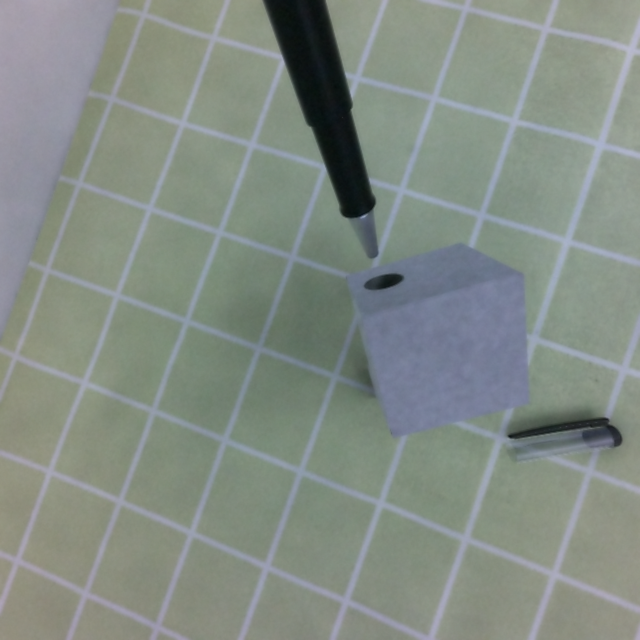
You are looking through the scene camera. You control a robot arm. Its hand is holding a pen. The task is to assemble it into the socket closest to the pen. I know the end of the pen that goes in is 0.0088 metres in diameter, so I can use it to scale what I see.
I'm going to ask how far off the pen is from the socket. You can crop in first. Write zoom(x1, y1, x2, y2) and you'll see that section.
zoom(280, 110, 460, 290)
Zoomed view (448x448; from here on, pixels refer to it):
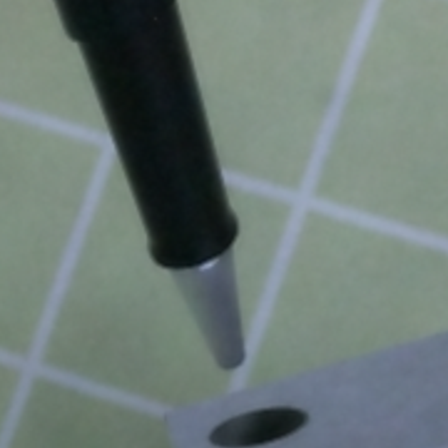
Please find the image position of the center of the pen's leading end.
(231, 361)
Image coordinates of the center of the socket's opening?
(258, 426)
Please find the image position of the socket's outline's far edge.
(254, 411)
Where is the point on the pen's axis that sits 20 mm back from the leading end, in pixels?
(180, 197)
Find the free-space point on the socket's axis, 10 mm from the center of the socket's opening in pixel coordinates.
(239, 341)
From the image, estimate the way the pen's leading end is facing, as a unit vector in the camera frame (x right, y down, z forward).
[0.34, 0.60, 0.72]
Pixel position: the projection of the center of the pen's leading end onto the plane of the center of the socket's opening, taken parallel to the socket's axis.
(248, 436)
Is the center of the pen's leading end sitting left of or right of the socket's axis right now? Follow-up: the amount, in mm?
1.2 mm left
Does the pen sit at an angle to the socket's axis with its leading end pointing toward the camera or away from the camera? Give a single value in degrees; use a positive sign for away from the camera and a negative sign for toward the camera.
24
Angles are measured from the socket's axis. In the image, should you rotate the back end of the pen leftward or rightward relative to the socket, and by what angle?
Rightward, 3°
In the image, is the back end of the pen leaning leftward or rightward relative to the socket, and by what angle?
Leftward, 3°
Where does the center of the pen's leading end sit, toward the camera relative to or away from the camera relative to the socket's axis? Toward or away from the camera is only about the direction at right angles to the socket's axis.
Toward
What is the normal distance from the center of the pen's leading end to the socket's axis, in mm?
2.6
